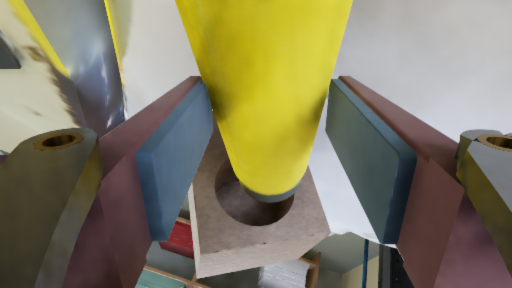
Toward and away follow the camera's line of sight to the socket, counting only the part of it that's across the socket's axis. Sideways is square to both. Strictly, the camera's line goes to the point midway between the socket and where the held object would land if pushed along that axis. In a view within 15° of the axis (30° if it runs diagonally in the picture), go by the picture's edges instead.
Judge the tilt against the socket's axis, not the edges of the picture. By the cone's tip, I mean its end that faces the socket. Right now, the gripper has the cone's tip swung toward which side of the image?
Right

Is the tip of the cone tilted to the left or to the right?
The tip is tilted to the right.

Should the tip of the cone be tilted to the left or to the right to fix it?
The tip should be tilted to the left.

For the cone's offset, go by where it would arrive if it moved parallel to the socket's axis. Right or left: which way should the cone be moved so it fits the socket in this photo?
left

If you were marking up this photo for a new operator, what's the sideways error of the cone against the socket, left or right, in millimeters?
Right, 4.6 mm
